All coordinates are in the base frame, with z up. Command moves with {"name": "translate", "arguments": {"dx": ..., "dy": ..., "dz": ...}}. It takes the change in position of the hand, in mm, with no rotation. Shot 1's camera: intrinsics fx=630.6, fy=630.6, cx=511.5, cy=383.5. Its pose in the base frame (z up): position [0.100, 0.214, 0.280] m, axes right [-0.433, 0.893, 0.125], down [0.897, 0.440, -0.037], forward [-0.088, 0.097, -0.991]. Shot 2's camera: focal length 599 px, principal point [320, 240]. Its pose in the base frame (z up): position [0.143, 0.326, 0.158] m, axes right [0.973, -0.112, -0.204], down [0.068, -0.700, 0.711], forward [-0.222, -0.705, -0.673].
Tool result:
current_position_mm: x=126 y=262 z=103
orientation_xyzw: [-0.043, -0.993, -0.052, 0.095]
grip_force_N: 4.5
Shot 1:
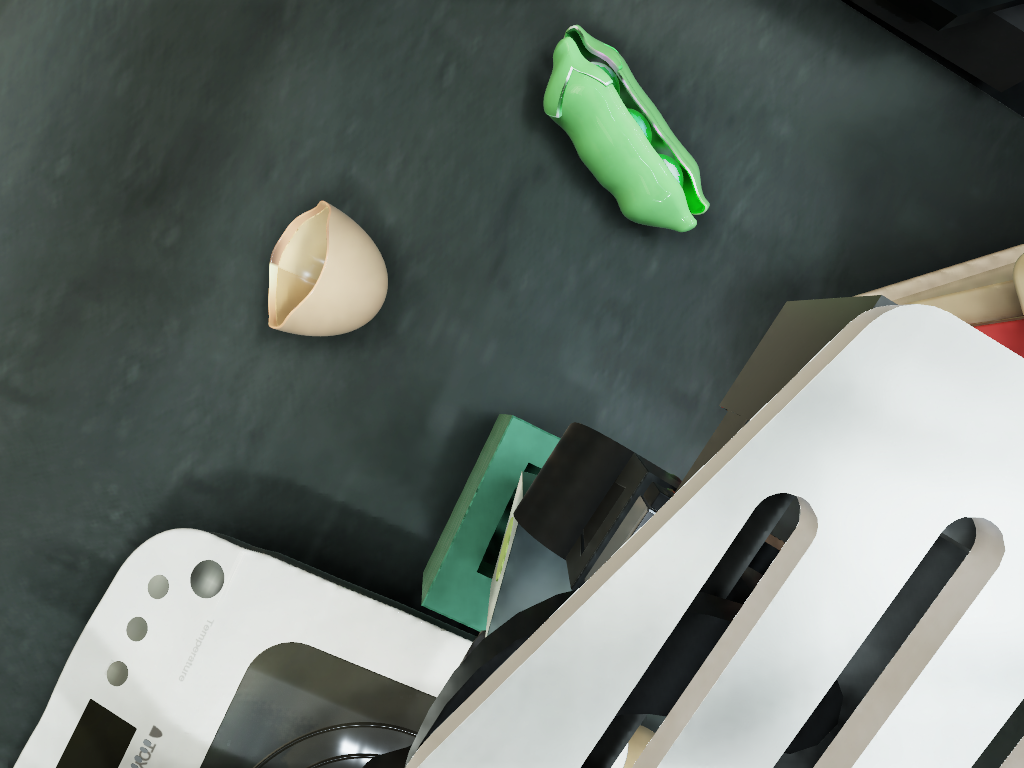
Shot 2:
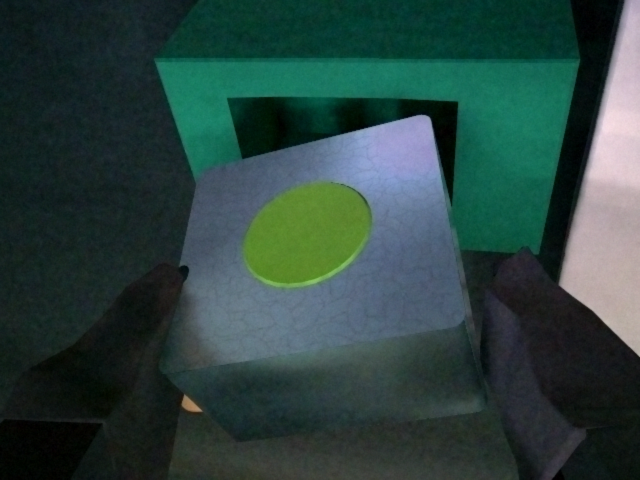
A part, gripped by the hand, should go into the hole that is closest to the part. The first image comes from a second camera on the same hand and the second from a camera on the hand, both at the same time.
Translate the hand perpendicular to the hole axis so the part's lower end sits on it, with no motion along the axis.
{"name": "translate", "arguments": {"dx": 1, "dy": 0, "dz": 0}}

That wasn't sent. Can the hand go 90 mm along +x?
{"name": "translate", "arguments": {"dx": 90, "dy": 0, "dz": 0}}
